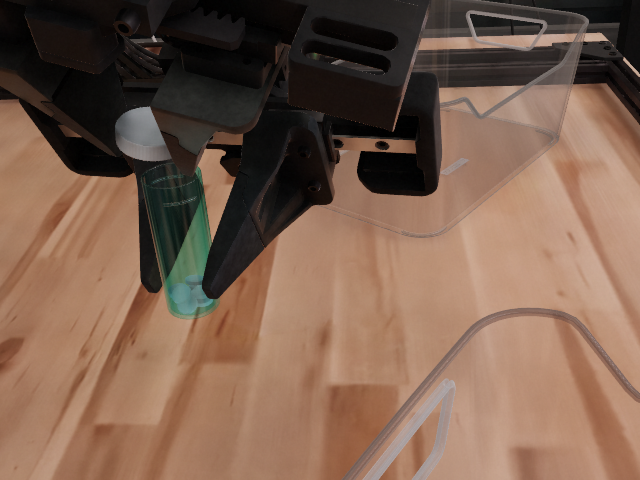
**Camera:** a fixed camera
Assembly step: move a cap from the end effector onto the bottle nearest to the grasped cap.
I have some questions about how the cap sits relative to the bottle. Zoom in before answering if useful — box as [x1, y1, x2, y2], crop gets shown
[80, 60, 250, 230]
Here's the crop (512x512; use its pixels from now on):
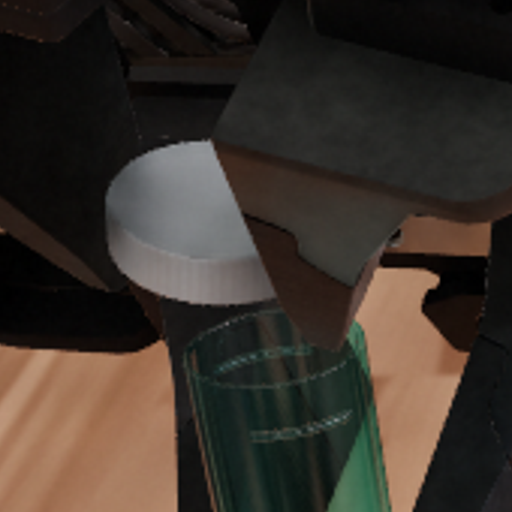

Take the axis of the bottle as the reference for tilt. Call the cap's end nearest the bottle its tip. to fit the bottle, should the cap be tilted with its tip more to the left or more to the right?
right

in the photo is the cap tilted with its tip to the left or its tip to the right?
left

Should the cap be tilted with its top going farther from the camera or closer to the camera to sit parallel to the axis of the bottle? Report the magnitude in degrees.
12° farther

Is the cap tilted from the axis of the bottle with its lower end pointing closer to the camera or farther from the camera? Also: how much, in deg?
12° farther

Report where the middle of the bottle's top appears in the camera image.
(273, 344)

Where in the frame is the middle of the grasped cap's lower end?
(219, 243)

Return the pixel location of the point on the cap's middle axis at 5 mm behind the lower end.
(218, 208)

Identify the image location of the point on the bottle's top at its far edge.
(266, 307)

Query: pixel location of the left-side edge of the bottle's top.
(180, 358)

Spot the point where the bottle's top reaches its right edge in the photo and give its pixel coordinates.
(365, 331)

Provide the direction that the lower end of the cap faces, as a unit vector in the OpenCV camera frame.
[-0.13, 0.74, 0.65]

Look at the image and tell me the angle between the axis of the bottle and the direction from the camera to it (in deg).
65

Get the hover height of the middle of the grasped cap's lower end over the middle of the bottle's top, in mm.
14.1

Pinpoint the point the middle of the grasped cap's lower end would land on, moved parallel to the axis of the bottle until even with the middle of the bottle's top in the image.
(237, 347)

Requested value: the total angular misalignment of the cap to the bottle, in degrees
14
